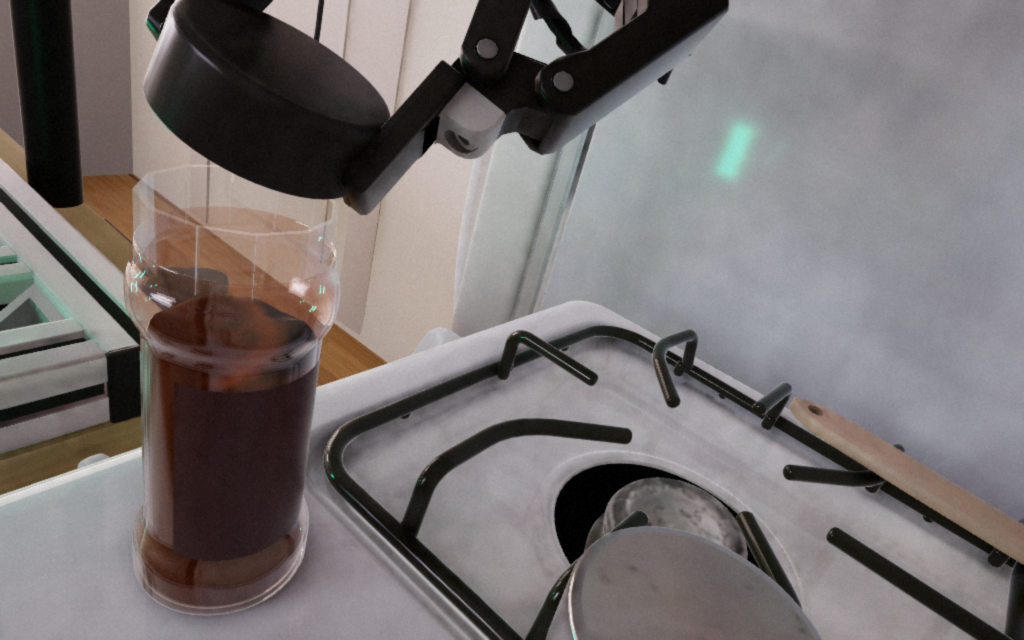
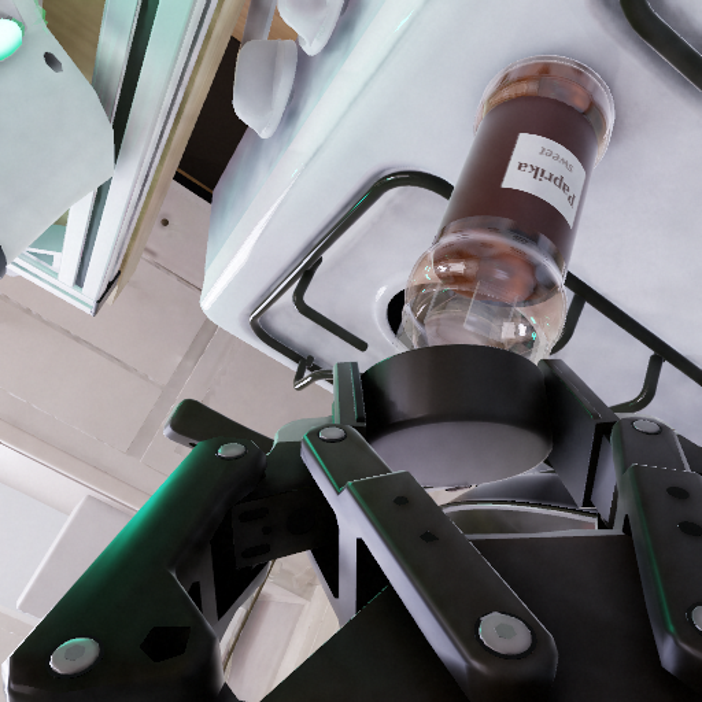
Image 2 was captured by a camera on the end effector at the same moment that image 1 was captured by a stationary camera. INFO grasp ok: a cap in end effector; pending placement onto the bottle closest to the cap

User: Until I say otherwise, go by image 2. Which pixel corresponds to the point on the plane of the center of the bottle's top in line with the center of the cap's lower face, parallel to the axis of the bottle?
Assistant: [460, 350]
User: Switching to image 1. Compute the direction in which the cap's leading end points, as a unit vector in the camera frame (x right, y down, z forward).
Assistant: [-0.55, 0.70, 0.45]
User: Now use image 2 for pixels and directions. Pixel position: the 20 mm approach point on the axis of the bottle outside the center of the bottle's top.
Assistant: [442, 428]
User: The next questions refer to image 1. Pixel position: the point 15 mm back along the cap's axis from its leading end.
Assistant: [286, 76]
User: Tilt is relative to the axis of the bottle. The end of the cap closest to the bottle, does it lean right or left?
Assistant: It leans left.
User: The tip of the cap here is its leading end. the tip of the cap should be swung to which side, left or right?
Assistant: right
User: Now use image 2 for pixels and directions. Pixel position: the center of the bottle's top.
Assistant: [462, 368]
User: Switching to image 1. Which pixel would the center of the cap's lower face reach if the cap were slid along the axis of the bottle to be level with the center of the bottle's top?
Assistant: [257, 185]
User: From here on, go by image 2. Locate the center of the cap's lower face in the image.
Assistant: [447, 390]
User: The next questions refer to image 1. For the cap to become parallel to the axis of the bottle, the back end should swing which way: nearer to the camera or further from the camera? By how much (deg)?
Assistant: Further, 11°
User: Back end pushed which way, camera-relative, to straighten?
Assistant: Away from the camera.
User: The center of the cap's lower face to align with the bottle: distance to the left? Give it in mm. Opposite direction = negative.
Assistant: 2.9
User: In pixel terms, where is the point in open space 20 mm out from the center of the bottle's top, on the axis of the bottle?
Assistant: [248, 109]
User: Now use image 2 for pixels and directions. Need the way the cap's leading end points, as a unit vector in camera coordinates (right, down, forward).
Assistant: [0.00, -0.87, 0.50]
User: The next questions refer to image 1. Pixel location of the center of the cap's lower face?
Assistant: [260, 131]
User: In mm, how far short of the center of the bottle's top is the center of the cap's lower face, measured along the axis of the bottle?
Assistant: 13.2 mm
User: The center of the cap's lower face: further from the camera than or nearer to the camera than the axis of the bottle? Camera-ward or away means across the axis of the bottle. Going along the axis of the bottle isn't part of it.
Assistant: Further
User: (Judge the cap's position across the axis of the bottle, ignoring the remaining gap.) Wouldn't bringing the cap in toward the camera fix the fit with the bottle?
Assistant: Yes
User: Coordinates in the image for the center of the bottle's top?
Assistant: [243, 196]
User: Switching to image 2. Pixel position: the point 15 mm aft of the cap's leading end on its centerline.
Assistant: [451, 443]
